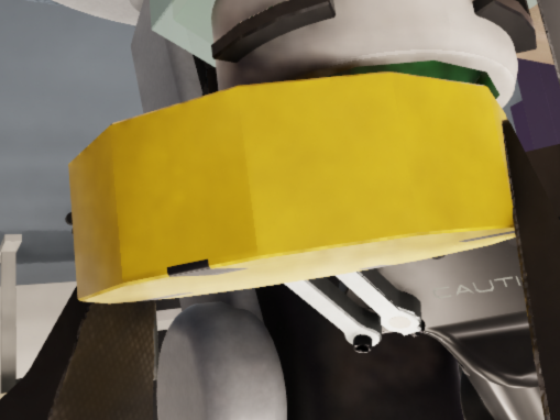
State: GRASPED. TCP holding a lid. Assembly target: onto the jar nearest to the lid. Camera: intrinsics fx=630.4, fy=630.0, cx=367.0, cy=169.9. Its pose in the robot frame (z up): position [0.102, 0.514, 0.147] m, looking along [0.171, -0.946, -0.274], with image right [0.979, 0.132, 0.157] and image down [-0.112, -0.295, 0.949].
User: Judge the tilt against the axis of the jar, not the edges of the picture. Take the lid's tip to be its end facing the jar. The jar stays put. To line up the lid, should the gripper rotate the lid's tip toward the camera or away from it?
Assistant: Rotate the tip 5° away from the camera.
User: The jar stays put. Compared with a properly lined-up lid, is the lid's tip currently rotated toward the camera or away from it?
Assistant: The tip is rotated 5° toward the camera.
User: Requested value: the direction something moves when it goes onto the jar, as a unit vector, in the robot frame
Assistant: [0.00, 0.00, -1.00]
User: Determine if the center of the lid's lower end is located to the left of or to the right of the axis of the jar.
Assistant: left
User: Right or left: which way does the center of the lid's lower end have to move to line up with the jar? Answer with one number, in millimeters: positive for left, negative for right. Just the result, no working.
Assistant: -12.2
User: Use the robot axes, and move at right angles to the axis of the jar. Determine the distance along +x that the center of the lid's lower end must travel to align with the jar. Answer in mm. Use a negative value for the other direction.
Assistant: 12.2
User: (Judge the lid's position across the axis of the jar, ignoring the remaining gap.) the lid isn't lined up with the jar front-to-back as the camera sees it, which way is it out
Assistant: forward, toward the camera
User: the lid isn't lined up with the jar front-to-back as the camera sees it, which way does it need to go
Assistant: back, away from the camera
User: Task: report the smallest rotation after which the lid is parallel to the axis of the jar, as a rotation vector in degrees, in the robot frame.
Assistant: [-4, -1, 0]
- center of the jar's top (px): (373, 119)
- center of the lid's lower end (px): (298, 150)
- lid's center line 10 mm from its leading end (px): (307, 215)
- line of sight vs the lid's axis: 76 degrees
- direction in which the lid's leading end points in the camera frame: [-0.16, -0.97, 0.20]
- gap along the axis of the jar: 3.5 mm
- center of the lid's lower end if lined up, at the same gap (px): (377, 140)
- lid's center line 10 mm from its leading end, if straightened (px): (306, 214)
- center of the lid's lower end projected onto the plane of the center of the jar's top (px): (295, 129)
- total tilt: 5 degrees
